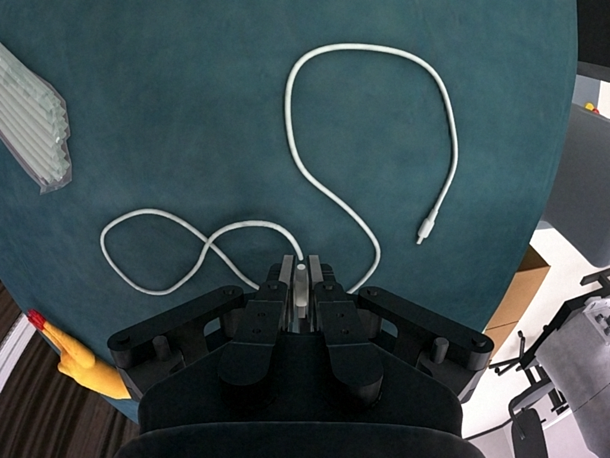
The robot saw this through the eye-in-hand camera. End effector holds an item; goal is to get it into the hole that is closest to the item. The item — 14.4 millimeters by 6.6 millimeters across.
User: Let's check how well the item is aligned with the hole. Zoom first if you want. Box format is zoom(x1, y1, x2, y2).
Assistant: zoom(250, 240, 370, 360)
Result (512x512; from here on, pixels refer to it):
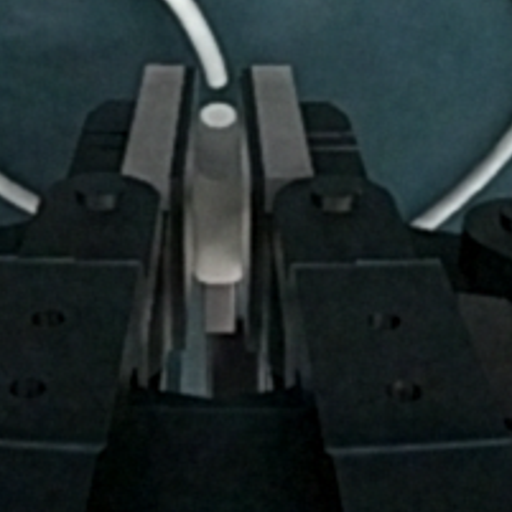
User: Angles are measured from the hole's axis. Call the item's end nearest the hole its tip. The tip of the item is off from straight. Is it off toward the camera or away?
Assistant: away
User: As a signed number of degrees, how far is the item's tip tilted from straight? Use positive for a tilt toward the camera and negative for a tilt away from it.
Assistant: -5°
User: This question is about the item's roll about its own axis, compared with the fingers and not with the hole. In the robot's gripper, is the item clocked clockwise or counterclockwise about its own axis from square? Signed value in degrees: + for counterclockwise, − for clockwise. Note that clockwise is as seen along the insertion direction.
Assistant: 2
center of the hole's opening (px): (235, 359)
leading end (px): (217, 297)
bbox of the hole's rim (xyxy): [208, 318, 264, 401]
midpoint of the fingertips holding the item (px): (217, 154)
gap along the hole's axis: 14.3 mm
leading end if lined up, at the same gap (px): (235, 297)
